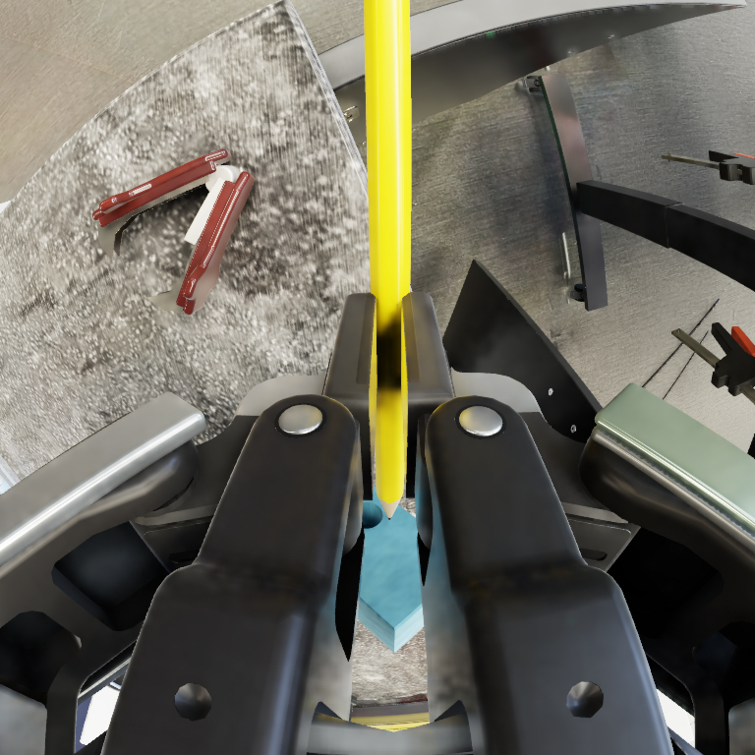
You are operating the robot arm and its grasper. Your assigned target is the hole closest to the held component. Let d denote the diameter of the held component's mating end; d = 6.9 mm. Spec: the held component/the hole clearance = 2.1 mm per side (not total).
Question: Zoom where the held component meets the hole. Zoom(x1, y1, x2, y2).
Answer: zoom(320, 430, 470, 580)
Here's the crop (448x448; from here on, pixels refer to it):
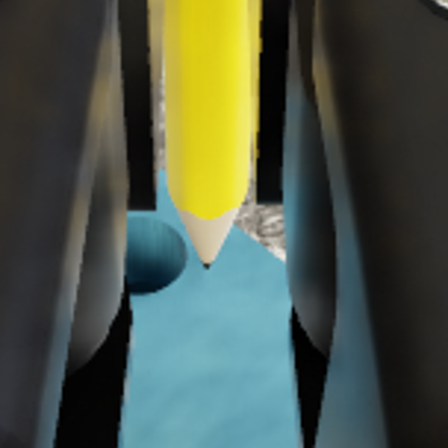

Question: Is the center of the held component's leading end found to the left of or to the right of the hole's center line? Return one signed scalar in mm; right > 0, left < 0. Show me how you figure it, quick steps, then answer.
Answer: Leading end at (207, 268), hole at (136, 255)
Gap along the axis ≈ 0.5 mm
Pushed straight in, it lands at (207, 271)
Its miss has a component of 69.6 px right
Scale that way ≈ 9.25 px/mm
Offset = 69.6 / 9.25 = 7.5 mm
Final answer: +7.5

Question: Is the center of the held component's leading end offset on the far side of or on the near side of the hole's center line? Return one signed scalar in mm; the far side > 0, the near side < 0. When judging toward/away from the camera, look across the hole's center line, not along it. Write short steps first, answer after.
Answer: Leading end at (207, 268), hole at (136, 255)
Gap along the axis ≈ 0.5 mm
Pushed straight in, it lands at (207, 271)
Its miss has a component of 19.4 px to the near side
Scale that way ≈ 7.16 px/mm
Offset = 19.4 / 7.16 = 2.7 mm
Final answer: -2.7
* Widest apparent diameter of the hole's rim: 102 px
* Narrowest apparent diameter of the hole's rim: 78 px
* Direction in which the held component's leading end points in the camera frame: [0.02, 0.83, 0.55]
